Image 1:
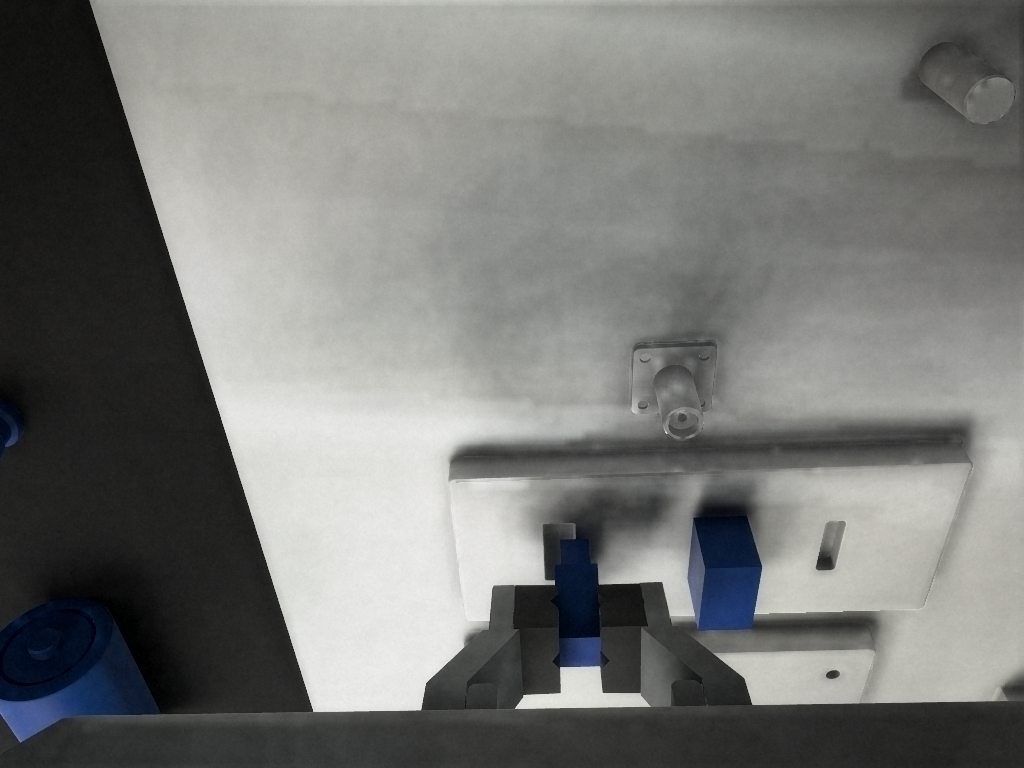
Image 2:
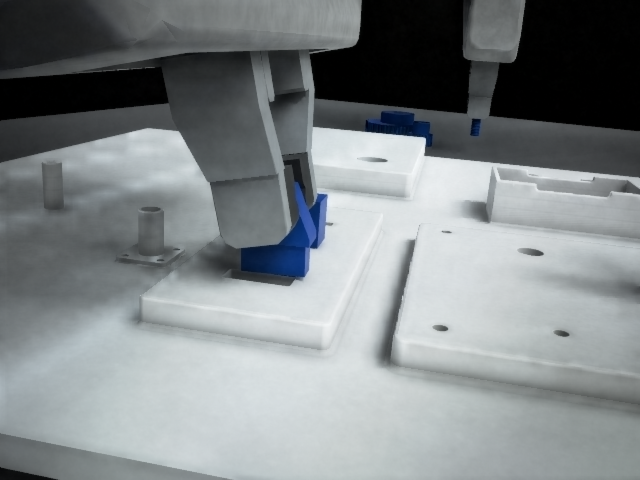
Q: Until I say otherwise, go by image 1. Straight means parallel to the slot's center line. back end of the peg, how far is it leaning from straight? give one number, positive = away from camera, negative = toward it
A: -2°

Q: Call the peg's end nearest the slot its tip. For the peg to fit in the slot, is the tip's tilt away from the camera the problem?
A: Yes

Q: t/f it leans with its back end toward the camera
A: true

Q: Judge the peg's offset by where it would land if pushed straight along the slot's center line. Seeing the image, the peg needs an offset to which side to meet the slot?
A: The left

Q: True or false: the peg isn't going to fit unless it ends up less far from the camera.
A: True

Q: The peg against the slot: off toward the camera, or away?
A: away
